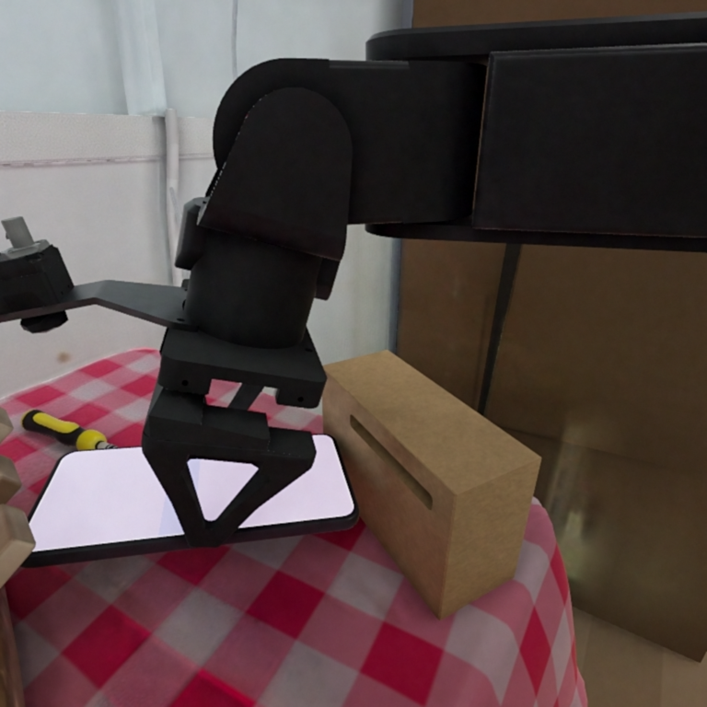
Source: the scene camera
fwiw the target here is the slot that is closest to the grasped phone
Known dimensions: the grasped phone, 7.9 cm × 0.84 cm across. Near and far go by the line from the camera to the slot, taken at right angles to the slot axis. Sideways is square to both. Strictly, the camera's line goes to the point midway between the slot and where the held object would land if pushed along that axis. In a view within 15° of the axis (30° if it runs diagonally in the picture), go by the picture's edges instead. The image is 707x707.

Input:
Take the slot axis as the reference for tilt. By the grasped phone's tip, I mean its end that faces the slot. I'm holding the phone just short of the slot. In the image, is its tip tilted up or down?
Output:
Down
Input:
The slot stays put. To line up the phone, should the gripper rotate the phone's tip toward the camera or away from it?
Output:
Rotate the tip 8.1° away from the camera.
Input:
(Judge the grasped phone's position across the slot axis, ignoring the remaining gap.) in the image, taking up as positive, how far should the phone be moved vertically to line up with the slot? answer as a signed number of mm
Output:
+2.1 mm
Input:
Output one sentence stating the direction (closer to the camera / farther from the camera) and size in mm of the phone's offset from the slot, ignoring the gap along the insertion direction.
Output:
The phone is 41.1 mm farther from the camera.
